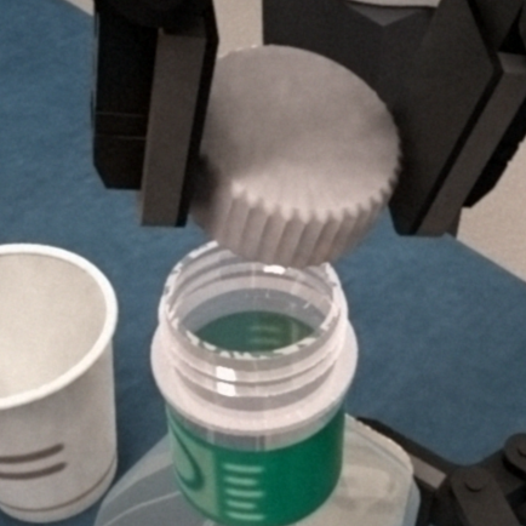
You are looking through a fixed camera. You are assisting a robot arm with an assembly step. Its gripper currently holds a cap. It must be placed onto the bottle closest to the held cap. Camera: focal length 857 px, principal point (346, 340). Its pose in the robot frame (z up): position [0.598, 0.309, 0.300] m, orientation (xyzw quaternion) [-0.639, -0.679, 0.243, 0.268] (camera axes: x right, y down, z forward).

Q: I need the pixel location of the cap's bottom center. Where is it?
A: (277, 179)
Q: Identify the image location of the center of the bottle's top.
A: (253, 292)
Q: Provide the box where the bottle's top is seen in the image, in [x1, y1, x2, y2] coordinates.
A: [164, 234, 341, 359]
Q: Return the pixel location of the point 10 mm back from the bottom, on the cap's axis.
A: (292, 140)
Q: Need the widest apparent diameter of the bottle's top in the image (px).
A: 178
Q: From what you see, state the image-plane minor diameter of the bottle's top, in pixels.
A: 124
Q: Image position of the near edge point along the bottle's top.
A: (253, 359)
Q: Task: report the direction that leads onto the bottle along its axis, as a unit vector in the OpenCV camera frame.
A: [-0.05, 0.67, 0.74]
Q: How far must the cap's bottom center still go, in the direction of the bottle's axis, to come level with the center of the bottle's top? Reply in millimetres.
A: 13 mm
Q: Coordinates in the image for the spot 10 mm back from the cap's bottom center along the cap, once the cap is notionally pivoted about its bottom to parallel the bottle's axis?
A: (277, 129)
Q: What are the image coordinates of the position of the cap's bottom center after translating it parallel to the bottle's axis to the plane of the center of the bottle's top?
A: (278, 237)
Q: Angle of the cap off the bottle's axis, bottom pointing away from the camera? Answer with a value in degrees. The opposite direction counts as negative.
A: 14
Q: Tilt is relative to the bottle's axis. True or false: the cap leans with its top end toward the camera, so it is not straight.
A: True
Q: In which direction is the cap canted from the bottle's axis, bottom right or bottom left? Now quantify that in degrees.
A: 13 degrees left
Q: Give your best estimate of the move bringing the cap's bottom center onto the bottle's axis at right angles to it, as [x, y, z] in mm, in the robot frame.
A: [14.5, -2.9, 0.0]
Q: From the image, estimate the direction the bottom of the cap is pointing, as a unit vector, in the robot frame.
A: [-0.21, -0.25, -0.95]
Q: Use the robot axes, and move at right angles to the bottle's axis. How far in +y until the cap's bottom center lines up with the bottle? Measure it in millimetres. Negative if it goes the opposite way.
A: -3
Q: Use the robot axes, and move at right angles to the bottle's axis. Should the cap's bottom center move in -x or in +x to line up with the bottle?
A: +x
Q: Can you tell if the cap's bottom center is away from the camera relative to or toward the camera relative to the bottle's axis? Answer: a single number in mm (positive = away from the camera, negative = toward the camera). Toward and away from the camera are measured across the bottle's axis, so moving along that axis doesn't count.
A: 14
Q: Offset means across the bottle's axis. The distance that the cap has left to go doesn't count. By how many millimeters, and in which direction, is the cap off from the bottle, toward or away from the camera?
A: 14 mm away from the camera
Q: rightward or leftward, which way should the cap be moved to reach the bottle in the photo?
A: leftward
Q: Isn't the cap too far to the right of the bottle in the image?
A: Yes
